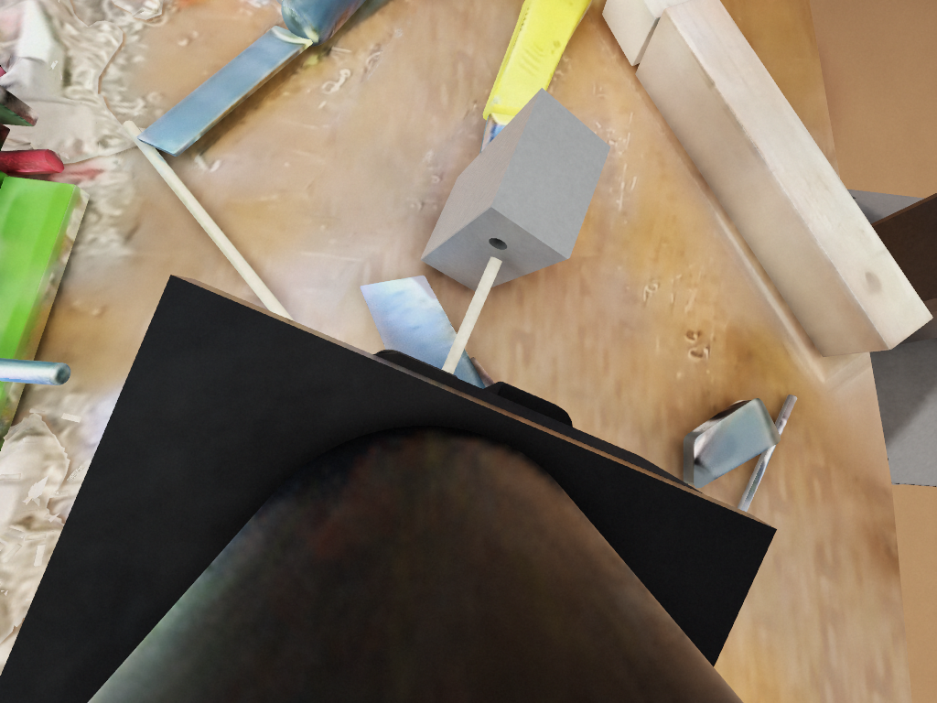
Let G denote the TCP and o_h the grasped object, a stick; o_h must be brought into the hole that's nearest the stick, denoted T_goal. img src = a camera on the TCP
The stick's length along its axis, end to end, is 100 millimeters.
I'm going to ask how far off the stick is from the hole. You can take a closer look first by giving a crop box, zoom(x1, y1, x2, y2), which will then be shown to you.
zoom(430, 220, 550, 340)
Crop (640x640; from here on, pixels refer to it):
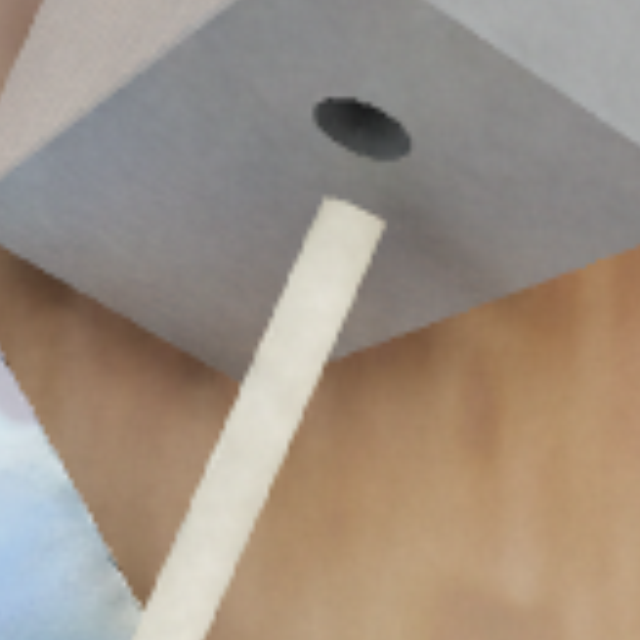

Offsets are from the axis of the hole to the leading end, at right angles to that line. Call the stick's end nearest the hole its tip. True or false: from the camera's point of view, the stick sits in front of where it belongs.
False

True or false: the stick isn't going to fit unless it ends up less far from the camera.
True

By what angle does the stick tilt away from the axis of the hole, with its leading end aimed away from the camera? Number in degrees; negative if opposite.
-17.0

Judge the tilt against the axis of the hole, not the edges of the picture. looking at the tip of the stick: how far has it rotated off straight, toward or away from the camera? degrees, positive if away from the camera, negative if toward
-17.0°

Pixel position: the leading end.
[354, 212]

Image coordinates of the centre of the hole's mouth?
[362, 129]

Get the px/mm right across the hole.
14.6

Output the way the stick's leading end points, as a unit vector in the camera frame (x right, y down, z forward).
[0.40, -0.91, -0.09]

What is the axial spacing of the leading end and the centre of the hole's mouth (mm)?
2.5

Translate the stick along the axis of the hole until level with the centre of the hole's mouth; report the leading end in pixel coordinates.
[367, 181]

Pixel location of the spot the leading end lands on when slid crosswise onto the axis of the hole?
[349, 161]

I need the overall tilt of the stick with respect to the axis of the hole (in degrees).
17.1
